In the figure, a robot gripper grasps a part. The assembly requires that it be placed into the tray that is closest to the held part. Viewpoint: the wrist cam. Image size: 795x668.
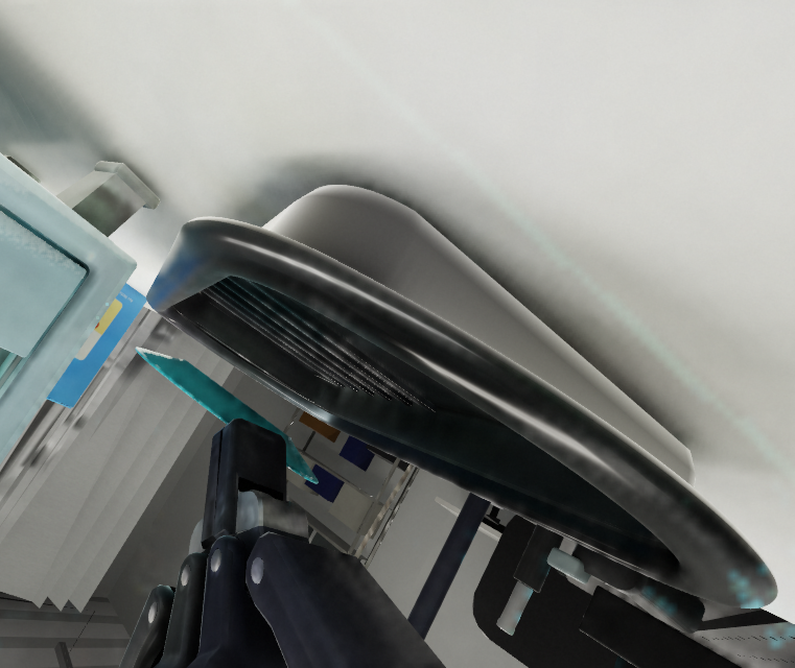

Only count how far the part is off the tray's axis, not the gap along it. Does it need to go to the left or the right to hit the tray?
right
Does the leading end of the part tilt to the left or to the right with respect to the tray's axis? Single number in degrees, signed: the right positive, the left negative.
4.7
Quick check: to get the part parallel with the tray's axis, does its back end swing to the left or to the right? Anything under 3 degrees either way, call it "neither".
Right
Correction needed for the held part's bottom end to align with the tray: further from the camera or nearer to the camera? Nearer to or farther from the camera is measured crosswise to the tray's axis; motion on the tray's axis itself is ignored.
Nearer
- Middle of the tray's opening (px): [305, 389]
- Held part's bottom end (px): [237, 398]
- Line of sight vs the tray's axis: 84.3 degrees
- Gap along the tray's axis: 18.5 mm
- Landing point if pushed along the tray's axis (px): [258, 363]
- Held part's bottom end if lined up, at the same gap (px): [283, 427]
